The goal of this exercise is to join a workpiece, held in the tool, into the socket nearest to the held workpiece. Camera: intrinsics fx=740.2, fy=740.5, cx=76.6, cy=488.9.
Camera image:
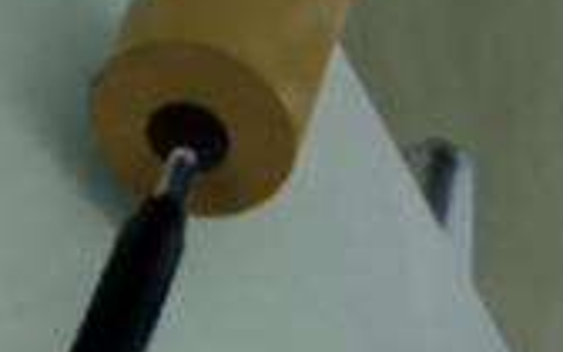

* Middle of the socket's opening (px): (187, 139)
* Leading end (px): (183, 159)
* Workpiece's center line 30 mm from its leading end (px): (124, 311)
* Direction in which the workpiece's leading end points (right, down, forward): [0.33, -0.89, 0.32]
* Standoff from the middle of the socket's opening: 6 mm
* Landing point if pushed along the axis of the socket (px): (194, 133)

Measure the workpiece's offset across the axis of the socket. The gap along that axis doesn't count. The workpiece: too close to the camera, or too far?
Too close

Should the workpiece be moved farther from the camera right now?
Yes
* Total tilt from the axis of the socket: 1.1 degrees
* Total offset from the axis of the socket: 2 mm
